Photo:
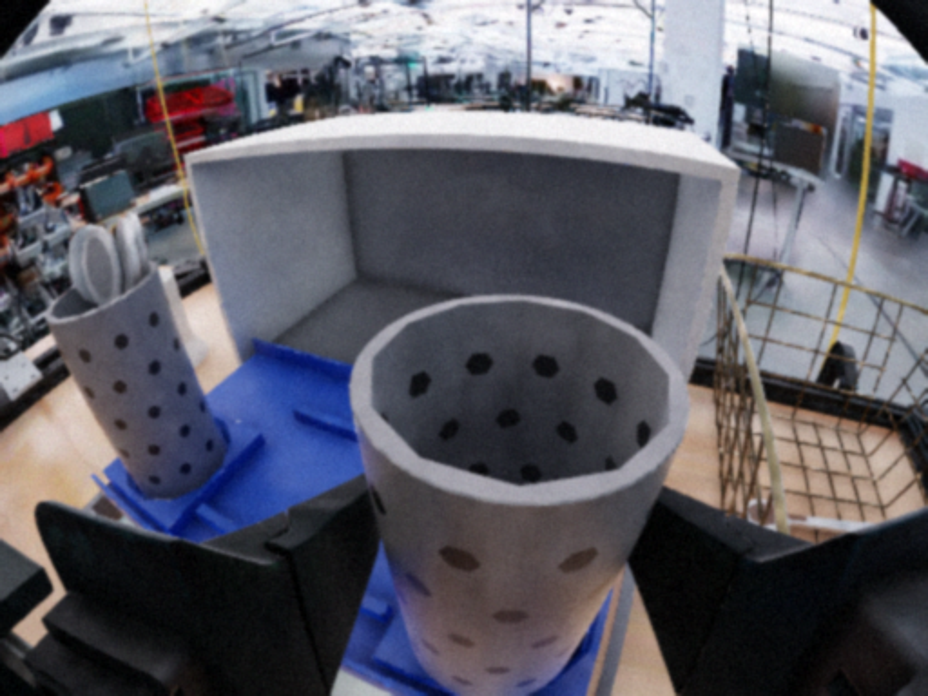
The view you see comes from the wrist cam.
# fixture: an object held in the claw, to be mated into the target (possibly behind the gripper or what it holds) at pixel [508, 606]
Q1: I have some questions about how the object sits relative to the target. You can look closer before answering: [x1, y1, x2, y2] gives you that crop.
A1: [240, 176, 760, 696]
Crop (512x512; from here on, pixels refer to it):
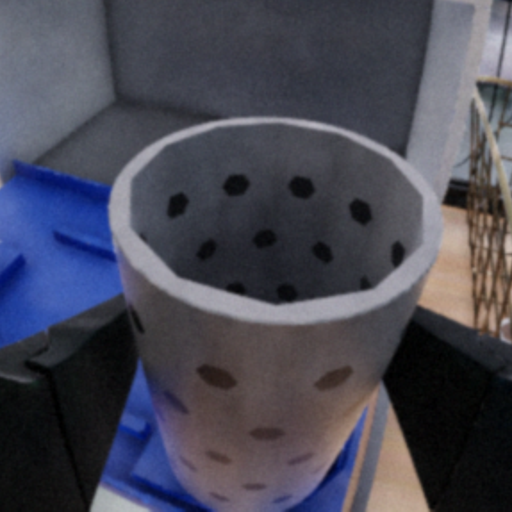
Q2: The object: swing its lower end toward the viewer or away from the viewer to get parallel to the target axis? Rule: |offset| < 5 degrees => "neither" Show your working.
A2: Lower end at [250, 440]
50 mm back along its center line: [259, 370]
If it were straight, that would be at [257, 375]
The difference has a component of 5.3 px away from the viewer
At about 3.23 px/mm, that's 5.3 / 3.23 = 1.6 mm
Its top leans asin(1.6 / 50) = 2° that way, so its lower end points toward the viewer
=> neither
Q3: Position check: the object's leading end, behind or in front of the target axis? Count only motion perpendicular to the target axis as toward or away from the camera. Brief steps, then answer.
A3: Lower end at [250, 440], target at [264, 423]
Gap along the axis ≈ 2.6 mm
Pushed straight in, it lands at [249, 443]
Its miss has a component of 21.2 px toward the viewer
Scale that way ≈ 2.44 px/mm
Offset = 21.2 / 2.44 = 8.7 mm
=> In front
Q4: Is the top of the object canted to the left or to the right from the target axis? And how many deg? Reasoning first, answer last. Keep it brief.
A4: Lower end at [250, 440]
50 mm back along its center line: [259, 370]
If it were straight, that would be at [257, 375]
The difference has a component of 1.3 px to the right
At about 3.84 px/mm, that's 1.3 / 3.84 = 0.3 mm
Its top leans asin(0.3 / 50) = 0° that way
=> 0 degrees
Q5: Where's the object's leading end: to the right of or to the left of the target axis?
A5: Left
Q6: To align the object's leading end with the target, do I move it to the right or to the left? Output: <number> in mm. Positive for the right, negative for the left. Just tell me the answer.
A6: 4.2
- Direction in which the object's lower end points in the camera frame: [0.00, 0.85, 0.53]
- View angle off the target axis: 23 degrees
